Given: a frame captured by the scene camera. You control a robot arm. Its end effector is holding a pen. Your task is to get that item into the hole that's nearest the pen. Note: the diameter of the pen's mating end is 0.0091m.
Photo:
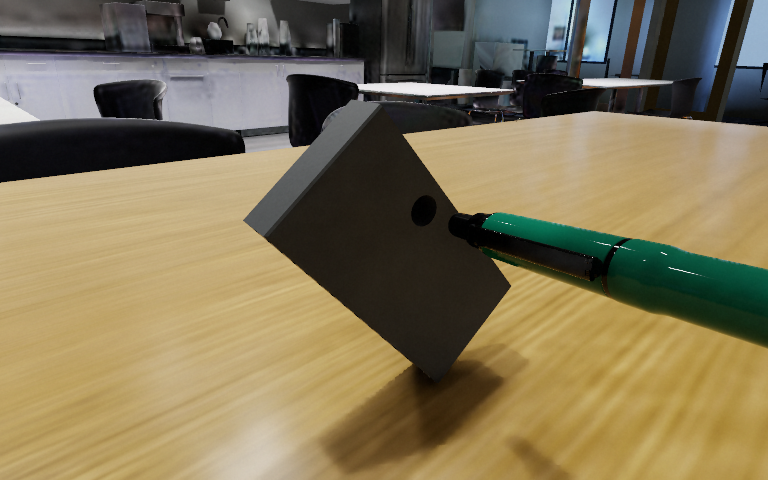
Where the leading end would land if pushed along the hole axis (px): (423, 210)
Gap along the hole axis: 14.3 mm
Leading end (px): (455, 223)
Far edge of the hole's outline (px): (435, 215)
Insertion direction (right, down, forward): [-0.57, -0.30, 0.77]
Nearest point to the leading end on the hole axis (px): (456, 224)
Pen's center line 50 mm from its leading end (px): (607, 265)
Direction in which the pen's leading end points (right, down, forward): [-0.43, -0.18, 0.89]
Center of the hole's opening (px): (424, 210)
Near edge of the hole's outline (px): (412, 206)

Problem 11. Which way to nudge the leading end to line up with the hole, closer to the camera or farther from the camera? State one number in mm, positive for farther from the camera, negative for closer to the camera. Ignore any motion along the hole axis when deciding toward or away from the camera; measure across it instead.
0.4

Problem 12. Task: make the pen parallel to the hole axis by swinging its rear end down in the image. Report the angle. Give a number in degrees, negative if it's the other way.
4

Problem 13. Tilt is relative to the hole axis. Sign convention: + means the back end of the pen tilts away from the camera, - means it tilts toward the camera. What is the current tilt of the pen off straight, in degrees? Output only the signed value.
-12

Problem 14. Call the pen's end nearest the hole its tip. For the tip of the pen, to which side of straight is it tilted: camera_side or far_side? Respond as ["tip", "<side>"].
["tip", "far_side"]
